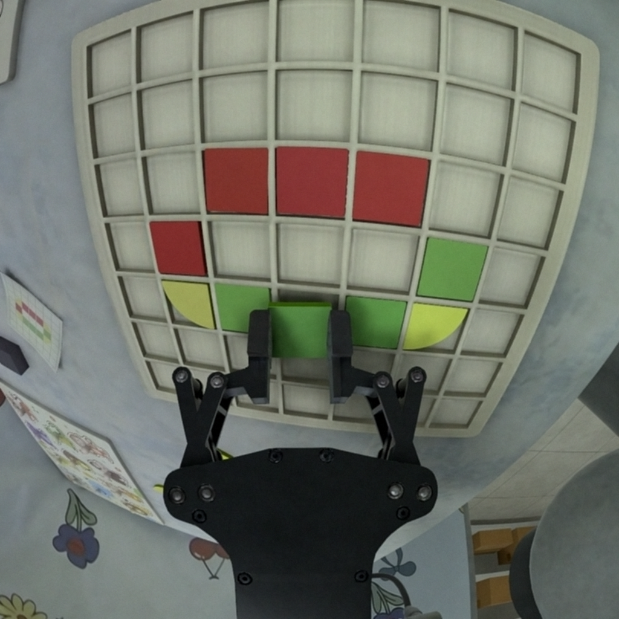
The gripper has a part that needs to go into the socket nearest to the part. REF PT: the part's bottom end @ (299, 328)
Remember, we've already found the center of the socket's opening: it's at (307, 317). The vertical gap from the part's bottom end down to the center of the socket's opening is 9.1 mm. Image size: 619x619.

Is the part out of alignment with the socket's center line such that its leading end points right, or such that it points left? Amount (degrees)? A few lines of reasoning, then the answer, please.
Leading end at (299, 328)
10 mm back along its center line: (299, 342)
If it were straight, that would be at (295, 343)
The difference has a component of 4.2 px right
At about 2.52 px/mm, that's 4.2 / 2.52 = 1.7 mm
Its tail end leans asin(1.7 / 10) = 10° that way, so its leading end points left
Final answer: 10° left
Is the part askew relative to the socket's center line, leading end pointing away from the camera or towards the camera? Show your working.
Leading end at (299, 328)
10 mm back along its center line: (299, 342)
If it were straight, that would be at (295, 343)
The difference has a component of 1.6 px towards the camera
At about 1.91 px/mm, that's 1.6 / 1.91 = 0.8 mm
Its tail end leans asin(0.8 / 10) = 5° that way, so its leading end points away from the camera
Final answer: Away
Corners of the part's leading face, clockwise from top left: (267, 302), (331, 302), (327, 352), (270, 352)
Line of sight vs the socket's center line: 36°
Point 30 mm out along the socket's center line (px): (295, 362)
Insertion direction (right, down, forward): [0.14, -0.54, 0.83]
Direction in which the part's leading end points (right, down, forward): [-0.04, -0.51, 0.86]
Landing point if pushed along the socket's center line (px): (302, 316)
